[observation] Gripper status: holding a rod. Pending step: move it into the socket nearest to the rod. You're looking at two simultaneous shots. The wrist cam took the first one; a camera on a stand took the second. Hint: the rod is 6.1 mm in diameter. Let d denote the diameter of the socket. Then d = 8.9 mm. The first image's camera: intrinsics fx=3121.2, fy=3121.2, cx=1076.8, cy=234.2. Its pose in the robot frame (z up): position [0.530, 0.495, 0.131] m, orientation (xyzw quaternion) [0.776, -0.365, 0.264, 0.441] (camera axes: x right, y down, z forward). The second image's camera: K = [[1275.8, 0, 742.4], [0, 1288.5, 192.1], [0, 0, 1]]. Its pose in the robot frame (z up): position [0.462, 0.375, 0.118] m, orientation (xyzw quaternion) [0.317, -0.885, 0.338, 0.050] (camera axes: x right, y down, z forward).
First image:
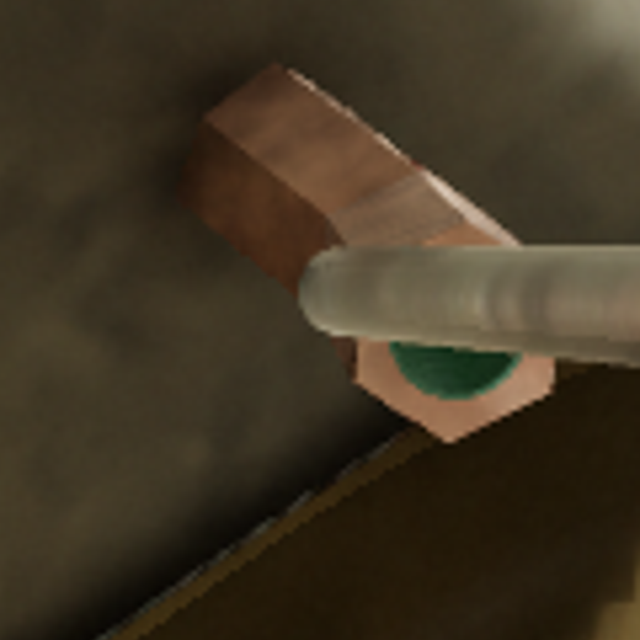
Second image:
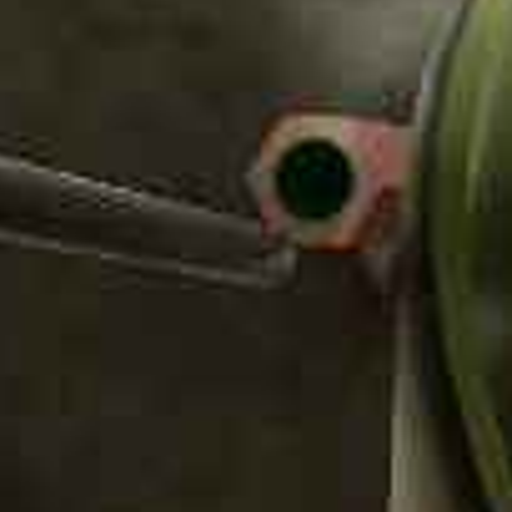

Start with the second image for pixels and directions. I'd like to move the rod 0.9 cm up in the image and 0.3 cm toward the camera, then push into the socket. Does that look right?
Not yet. Swing the rod's rear end 9° down in the image and 7° toward the camera, pivoting on its leading end. Then make that move, and guide it straight in.
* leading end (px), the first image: (339, 290)
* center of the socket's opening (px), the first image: (458, 332)
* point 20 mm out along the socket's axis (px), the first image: (494, 379)
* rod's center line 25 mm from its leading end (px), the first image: (435, 295)
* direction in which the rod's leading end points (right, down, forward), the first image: [-0.45, 0.00, 0.89]
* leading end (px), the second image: (275, 258)
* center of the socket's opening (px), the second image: (313, 180)
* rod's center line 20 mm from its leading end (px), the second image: (146, 230)
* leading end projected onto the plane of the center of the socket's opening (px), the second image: (284, 258)
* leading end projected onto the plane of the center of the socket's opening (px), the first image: (336, 287)
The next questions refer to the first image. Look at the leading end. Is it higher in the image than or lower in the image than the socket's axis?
higher
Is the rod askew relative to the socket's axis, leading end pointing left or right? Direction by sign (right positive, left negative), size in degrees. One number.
-9
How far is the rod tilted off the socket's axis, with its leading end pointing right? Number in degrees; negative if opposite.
-9
